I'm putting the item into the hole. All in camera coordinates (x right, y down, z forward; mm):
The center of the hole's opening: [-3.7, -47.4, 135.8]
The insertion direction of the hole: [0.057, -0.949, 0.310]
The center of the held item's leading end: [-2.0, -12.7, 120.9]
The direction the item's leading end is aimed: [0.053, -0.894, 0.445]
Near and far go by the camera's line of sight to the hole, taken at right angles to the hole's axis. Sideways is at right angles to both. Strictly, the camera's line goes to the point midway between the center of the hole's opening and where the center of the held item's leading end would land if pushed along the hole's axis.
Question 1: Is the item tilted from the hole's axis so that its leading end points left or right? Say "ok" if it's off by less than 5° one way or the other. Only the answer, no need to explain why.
ok
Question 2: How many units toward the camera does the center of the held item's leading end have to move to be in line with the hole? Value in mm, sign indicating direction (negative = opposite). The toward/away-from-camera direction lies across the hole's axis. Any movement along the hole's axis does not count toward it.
-3.7
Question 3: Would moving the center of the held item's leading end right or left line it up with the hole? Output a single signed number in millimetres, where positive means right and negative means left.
-3.6
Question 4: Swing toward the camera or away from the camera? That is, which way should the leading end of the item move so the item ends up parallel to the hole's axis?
Toward
